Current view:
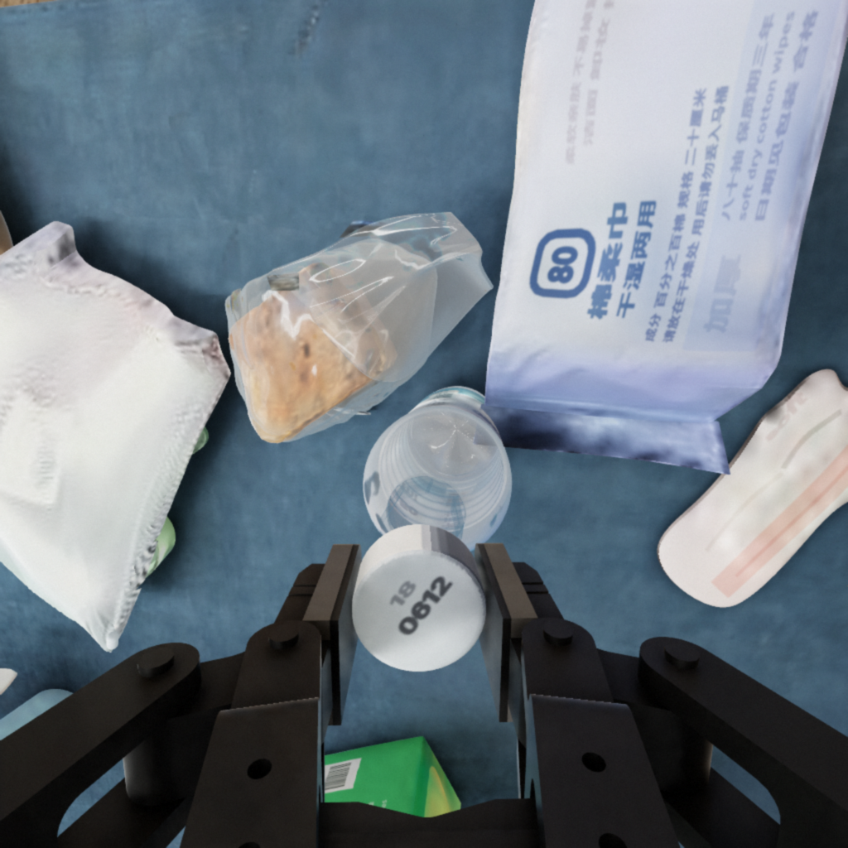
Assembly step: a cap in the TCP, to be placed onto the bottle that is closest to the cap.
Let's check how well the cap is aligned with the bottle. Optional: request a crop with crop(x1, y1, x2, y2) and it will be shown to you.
crop(300, 470, 500, 670)
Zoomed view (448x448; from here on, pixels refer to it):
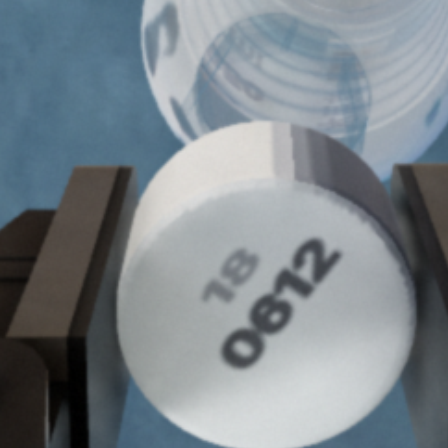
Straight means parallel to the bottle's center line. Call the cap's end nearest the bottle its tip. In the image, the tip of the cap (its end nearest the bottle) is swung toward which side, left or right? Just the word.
left
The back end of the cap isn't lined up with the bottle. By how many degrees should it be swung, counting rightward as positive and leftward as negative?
-9°
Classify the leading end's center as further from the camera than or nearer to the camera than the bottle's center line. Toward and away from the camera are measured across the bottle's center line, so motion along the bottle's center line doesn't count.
Further
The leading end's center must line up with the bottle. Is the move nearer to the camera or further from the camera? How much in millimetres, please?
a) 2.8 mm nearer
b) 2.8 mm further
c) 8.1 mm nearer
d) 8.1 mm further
a
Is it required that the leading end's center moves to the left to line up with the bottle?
Yes
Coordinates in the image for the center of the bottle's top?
[268, 134]
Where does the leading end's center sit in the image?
[265, 242]
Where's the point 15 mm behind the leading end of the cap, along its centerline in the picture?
[266, 318]
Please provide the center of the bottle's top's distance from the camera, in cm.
14.7 cm
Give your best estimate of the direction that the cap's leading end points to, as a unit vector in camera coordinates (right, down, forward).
[-0.02, -0.19, 0.98]
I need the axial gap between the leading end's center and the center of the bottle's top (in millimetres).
21.4 mm
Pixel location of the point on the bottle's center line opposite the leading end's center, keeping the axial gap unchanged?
[241, 210]
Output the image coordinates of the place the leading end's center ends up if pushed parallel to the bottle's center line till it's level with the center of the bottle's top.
[289, 162]
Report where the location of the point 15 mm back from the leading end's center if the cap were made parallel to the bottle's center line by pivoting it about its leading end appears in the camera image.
[243, 316]
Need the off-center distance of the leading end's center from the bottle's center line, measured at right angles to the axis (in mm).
4.7 mm
